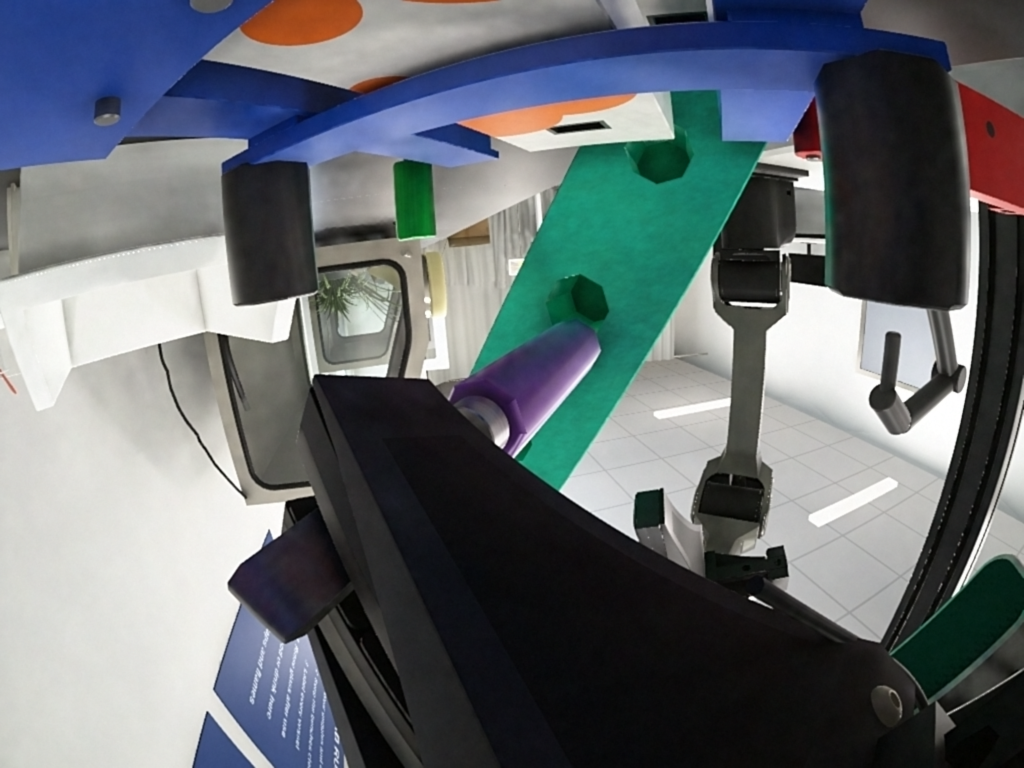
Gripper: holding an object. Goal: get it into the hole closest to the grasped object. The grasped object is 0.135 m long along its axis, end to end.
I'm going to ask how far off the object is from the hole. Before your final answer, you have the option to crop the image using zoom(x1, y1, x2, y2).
zoom(450, 250, 660, 460)
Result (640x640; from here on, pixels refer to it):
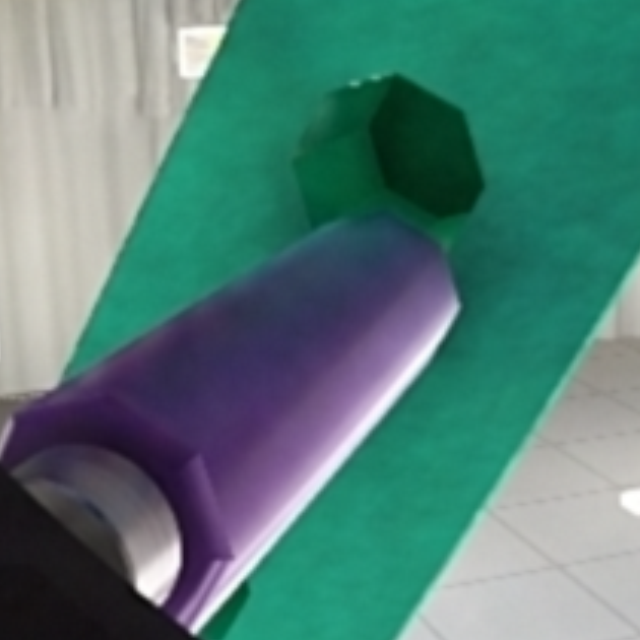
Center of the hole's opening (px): x=386, y=172
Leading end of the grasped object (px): x=379, y=290
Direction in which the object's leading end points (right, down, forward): [0.38, -0.29, 0.88]
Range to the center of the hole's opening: 16.3 cm
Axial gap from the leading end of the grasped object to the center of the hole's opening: 2.8 mm
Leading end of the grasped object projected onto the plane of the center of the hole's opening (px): x=385, y=285
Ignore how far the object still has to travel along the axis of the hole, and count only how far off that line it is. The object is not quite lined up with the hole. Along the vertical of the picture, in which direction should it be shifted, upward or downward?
Upward
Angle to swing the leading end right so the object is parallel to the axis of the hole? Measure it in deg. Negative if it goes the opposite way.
-0.4
